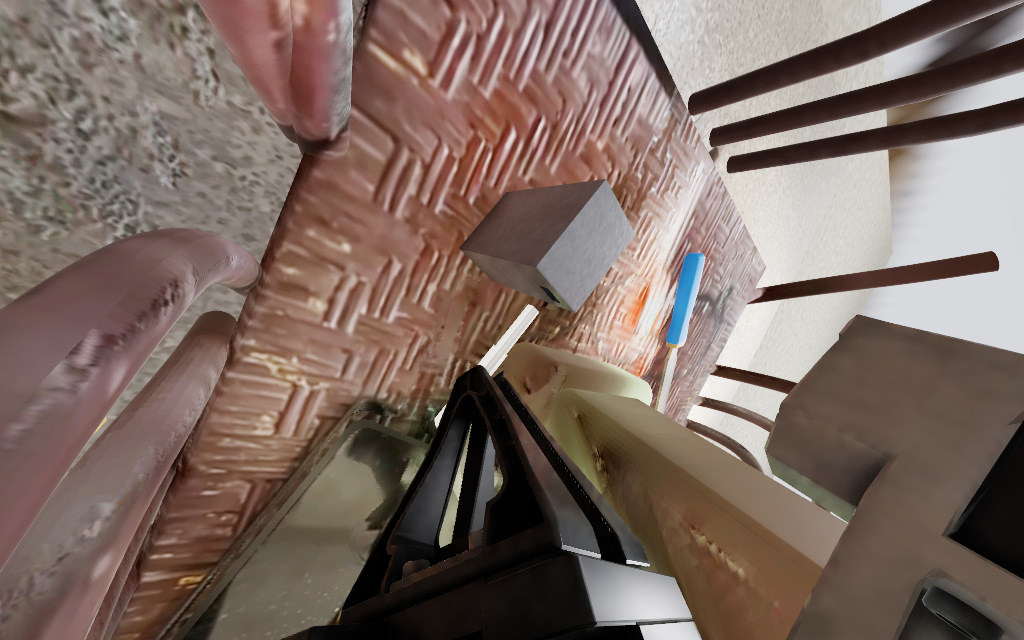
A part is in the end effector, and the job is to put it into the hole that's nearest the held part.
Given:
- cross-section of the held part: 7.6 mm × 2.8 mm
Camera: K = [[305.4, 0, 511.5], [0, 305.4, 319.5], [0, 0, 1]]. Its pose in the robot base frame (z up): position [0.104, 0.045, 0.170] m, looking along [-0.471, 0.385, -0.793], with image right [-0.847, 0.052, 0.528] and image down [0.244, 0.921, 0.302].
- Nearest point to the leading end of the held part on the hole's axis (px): (539, 308)

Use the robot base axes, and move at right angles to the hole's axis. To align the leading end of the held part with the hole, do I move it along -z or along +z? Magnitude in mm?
+z, 5.7 mm

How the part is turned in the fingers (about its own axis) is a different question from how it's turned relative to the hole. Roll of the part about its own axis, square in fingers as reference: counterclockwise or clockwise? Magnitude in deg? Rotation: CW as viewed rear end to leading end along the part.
Hard to tell from this view: somewhere between 3° clockwise and 25° counterclockwise. A closer look or another angle would help.
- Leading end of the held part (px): (534, 307)
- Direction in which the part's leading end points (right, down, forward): [0.62, -0.78, 0.10]
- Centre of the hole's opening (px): (550, 294)

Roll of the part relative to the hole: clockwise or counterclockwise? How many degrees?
Can't tell exactly from this view: somewhere between 8° clockwise and 20° counterclockwise. I'd look again from closer, or from another side.
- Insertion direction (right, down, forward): [0.62, -0.78, 0.11]
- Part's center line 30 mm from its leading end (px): (492, 360)

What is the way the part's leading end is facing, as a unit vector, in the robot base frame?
[-0.76, -0.65, 0.02]

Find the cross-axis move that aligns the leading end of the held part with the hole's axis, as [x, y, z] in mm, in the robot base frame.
[1.3, -1.5, 5.7]
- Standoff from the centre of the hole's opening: 7.8 mm

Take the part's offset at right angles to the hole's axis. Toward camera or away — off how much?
5.7 mm away from the camera.

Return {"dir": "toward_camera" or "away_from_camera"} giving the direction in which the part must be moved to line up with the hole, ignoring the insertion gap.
{"dir": "toward_camera"}

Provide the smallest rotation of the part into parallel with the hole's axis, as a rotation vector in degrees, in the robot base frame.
[1, -1, 0]
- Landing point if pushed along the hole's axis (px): (544, 294)
